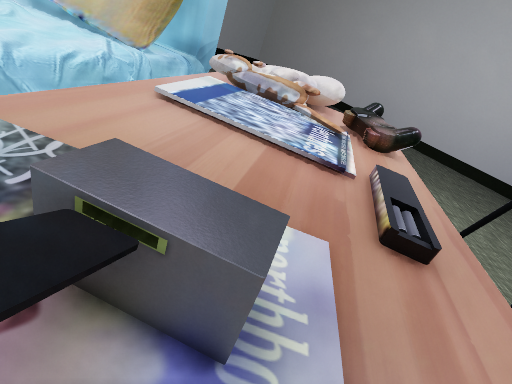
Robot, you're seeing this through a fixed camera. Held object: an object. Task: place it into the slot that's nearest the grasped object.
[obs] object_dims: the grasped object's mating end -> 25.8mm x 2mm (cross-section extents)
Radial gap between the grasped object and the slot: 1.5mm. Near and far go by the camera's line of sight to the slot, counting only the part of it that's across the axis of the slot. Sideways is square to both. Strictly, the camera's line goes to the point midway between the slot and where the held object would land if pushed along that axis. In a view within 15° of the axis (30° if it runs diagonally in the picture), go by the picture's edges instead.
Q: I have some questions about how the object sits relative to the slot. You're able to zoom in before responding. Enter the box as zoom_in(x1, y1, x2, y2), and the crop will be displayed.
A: zoom_in(0, 90, 290, 380)
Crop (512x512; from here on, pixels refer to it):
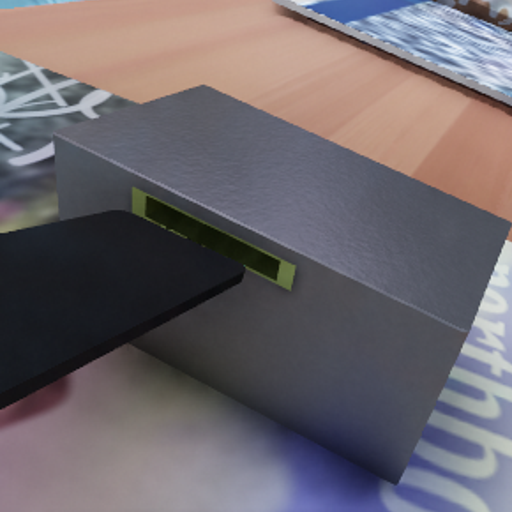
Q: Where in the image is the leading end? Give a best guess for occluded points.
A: (183, 242)
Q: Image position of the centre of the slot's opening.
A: (210, 237)
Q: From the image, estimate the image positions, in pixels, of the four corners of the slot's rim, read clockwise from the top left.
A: (145, 195), (280, 260), (276, 281), (145, 216)
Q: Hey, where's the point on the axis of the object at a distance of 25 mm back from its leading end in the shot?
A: (36, 292)
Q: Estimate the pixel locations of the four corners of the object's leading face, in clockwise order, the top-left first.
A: (121, 208), (251, 266), (247, 277), (118, 219)
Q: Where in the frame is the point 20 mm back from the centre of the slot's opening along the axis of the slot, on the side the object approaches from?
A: (116, 303)
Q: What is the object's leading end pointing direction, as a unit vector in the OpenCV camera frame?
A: [0.18, -0.12, 0.98]
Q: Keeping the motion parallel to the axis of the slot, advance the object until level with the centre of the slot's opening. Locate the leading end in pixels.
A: (214, 222)
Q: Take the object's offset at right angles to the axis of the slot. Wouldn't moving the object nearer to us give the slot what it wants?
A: No
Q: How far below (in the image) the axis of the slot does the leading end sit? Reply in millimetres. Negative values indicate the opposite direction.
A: -2.0
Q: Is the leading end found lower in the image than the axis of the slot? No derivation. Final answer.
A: No
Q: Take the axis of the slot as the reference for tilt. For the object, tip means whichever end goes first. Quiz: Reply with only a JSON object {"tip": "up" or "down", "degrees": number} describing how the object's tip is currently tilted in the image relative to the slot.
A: {"tip": "down", "degrees": 10.5}
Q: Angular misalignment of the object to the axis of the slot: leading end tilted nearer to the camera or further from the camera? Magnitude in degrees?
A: Further, 14.7°
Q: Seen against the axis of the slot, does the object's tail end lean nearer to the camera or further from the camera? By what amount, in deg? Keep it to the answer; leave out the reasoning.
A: Nearer, 14.7°
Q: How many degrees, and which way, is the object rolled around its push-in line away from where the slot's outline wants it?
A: 2.1° counterclockwise.
